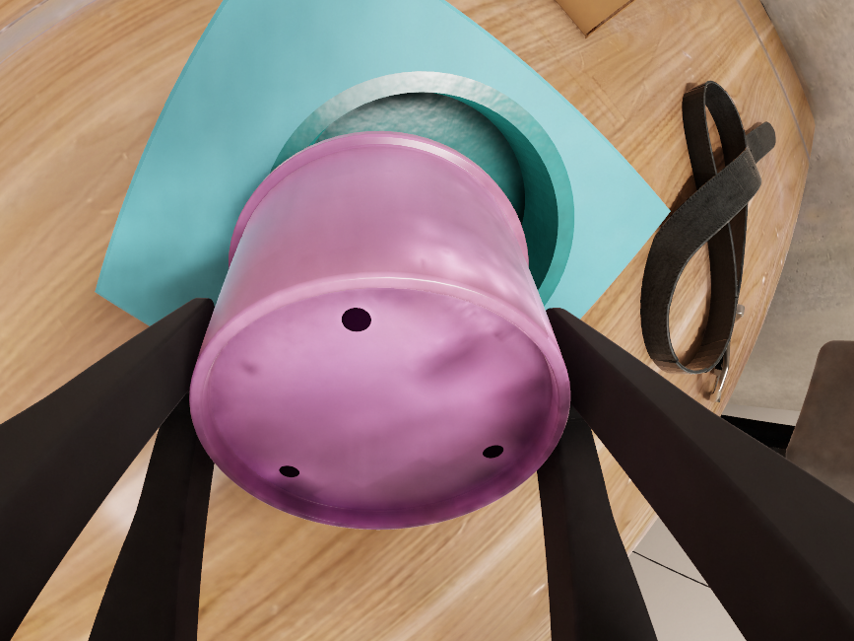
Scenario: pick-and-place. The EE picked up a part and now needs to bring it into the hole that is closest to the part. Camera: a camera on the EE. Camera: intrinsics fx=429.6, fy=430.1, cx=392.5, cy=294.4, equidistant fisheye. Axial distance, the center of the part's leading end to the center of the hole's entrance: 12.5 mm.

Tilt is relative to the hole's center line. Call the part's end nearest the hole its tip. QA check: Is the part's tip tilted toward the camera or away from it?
The tip is tilted 5° toward the camera.

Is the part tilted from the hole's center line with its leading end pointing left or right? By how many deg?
2 deg right

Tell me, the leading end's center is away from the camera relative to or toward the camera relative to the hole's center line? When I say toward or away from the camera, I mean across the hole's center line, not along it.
Away

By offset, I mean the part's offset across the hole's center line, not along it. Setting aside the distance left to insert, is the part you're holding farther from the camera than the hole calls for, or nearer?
Farther

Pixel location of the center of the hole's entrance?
(422, 239)

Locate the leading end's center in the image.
(378, 280)

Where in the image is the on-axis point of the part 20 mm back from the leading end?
(379, 342)

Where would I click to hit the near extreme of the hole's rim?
(399, 93)

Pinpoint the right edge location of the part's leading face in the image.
(524, 258)

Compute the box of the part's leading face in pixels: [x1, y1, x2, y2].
[233, 130, 523, 387]

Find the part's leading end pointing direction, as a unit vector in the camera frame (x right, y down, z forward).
[-0.03, -0.53, 0.84]

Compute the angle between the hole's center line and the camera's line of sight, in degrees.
21

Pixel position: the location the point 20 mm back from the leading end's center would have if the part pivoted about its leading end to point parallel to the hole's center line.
(380, 334)

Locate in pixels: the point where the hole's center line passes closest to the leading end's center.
(429, 261)

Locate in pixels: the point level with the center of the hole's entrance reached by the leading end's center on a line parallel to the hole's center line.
(377, 256)
